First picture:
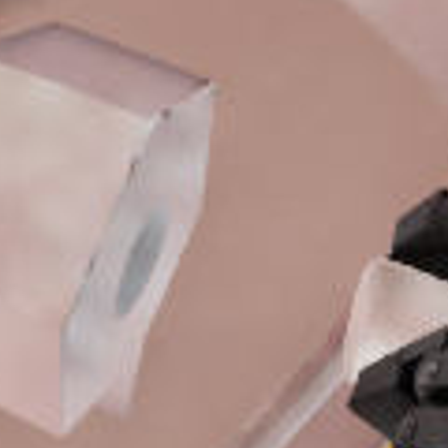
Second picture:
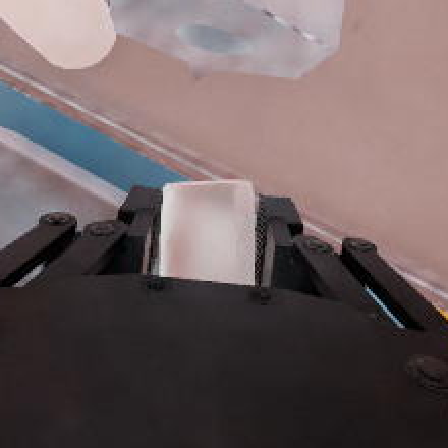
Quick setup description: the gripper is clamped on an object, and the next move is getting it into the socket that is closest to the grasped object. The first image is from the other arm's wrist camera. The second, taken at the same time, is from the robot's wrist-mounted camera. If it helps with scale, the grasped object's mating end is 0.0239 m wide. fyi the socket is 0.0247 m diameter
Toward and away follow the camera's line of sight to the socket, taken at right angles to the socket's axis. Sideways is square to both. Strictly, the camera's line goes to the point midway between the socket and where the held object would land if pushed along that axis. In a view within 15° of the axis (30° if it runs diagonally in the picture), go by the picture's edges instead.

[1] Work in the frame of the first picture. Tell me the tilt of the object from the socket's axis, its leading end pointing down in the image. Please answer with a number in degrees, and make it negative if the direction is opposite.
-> 10
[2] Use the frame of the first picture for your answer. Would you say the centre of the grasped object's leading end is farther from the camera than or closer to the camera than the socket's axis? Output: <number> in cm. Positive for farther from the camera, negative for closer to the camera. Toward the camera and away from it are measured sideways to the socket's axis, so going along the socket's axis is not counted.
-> -0.14
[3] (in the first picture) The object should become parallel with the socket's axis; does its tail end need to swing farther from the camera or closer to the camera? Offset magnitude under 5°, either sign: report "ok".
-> Closer
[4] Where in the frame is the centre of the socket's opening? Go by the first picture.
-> (143,260)
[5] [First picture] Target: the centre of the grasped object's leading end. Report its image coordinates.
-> (359,317)
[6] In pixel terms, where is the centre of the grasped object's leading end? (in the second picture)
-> (207,182)
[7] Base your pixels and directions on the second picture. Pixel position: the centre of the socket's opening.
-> (214,40)
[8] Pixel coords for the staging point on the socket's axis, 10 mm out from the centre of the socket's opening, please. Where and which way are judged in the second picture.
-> (206,71)
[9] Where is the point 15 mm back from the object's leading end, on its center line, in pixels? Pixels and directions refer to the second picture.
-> (207,246)
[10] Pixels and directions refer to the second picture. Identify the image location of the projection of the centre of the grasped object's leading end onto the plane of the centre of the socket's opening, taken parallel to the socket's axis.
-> (239,40)
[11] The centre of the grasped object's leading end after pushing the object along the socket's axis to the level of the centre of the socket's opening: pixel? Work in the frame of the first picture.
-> (160,213)
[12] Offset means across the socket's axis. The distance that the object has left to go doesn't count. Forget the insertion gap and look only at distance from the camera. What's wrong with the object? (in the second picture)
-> Too close to the camera.
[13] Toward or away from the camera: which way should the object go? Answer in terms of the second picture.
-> Away from the camera
